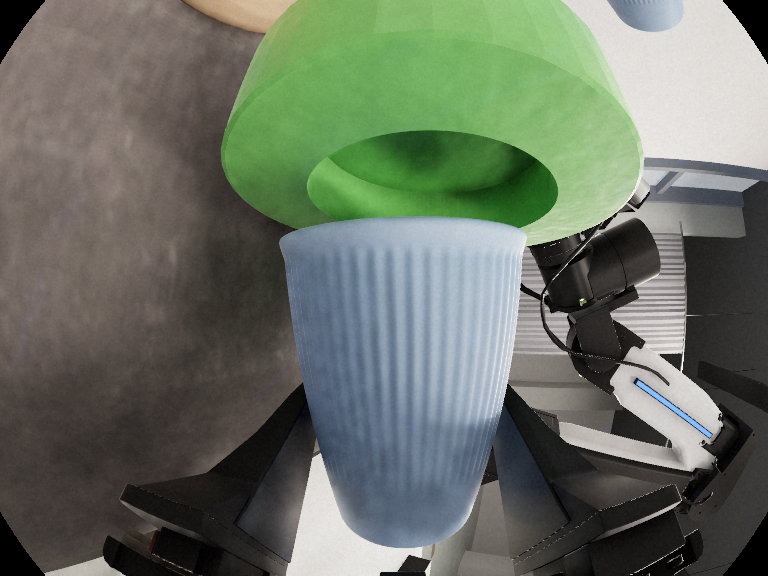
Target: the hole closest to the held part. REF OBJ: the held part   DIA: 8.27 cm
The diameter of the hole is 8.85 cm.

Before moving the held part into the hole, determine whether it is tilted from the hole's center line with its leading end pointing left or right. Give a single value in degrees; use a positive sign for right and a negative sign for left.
-4
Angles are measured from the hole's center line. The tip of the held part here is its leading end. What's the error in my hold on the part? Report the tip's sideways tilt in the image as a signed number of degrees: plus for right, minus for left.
-4°
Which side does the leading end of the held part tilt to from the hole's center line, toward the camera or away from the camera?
Toward
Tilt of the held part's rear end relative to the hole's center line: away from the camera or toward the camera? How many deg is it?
9° away
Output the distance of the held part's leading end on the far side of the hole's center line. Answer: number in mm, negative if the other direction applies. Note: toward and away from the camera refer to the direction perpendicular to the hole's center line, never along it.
-1
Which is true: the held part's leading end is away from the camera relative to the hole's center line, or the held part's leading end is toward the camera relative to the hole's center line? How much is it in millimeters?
1 mm toward
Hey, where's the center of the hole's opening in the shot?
(432, 204)
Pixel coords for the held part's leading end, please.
(402, 239)
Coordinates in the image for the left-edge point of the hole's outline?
(313, 203)
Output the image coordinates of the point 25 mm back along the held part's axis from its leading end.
(404, 312)
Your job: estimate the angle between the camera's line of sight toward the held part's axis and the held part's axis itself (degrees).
83
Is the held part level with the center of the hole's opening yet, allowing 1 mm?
No
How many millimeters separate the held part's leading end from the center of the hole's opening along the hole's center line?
14 mm
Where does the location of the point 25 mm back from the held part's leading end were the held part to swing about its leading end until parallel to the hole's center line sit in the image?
(399, 313)
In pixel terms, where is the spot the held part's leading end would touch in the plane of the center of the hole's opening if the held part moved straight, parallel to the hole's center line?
(404, 201)
